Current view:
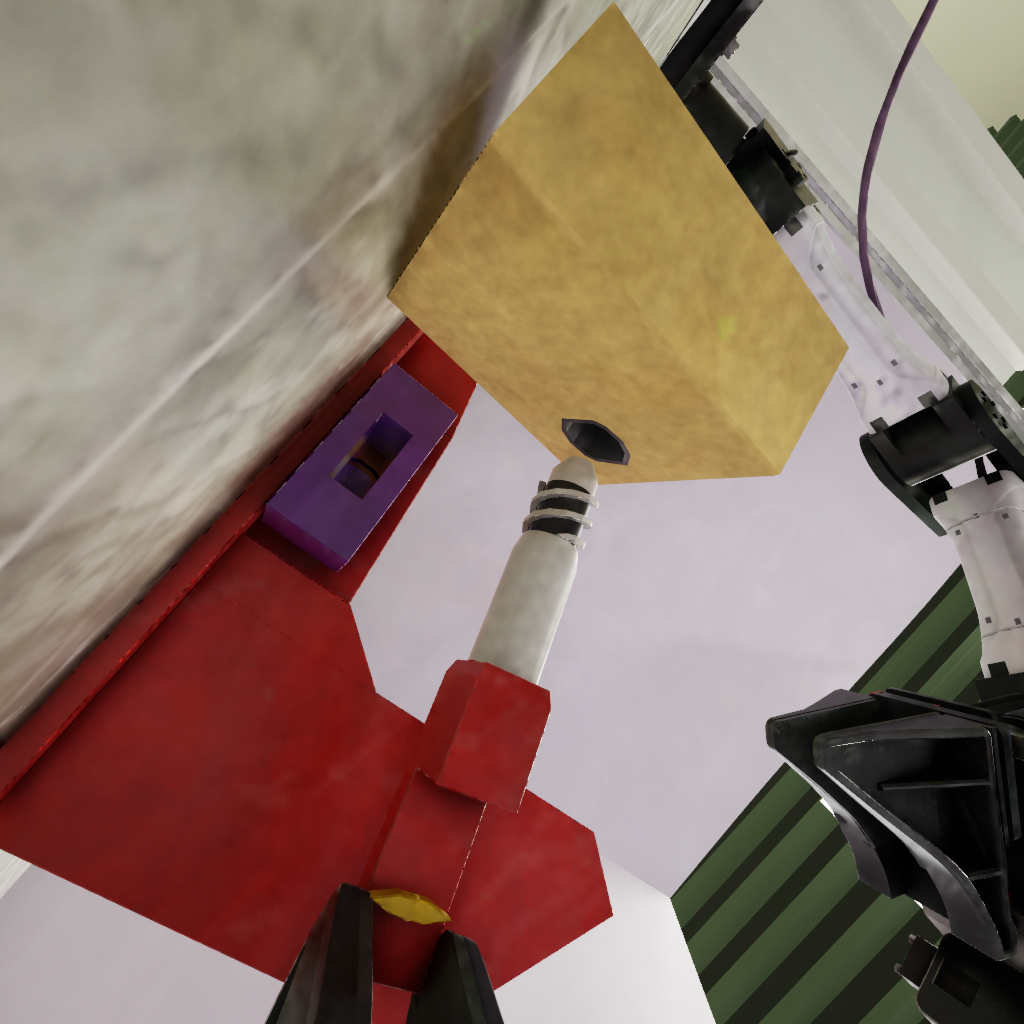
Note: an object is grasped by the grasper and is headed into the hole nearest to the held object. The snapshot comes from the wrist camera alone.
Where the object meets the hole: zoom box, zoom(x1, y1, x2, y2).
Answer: zoom(360, 360, 680, 680)
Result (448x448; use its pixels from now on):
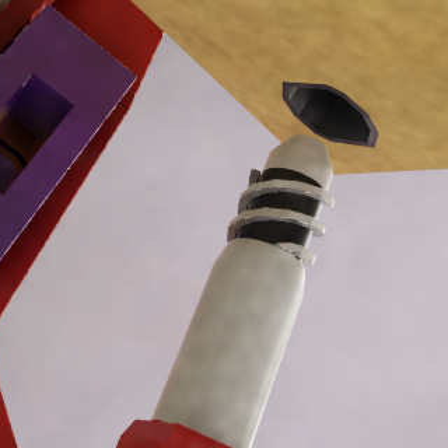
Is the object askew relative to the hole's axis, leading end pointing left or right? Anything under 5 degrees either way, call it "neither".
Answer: Left
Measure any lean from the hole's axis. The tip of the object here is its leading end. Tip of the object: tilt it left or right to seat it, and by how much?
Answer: Right by 12°
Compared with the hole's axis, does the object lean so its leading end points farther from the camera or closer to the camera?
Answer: Farther
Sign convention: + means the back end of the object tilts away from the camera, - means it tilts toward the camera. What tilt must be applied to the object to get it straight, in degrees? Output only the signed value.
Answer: +7
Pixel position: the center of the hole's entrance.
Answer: (328, 114)
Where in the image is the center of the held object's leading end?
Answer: (308, 145)
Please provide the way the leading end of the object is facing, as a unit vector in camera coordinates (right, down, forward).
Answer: [0.35, -0.86, 0.37]
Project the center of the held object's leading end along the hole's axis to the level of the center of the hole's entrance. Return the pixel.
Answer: (328, 115)
